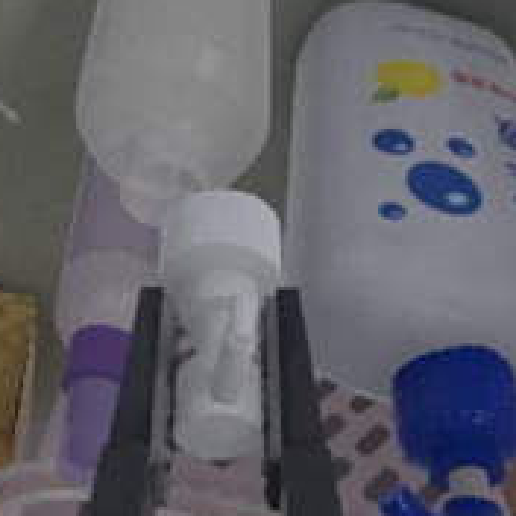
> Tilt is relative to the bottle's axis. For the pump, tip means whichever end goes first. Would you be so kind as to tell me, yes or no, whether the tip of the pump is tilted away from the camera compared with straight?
Yes
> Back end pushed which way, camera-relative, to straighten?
Away from the camera.
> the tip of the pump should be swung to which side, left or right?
right
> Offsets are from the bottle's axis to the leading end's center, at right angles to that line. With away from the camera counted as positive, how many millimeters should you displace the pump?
-1.5 mm
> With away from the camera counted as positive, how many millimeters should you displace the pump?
-1.5 mm
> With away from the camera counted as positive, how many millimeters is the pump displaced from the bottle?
1.5 mm
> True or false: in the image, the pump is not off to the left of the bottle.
True
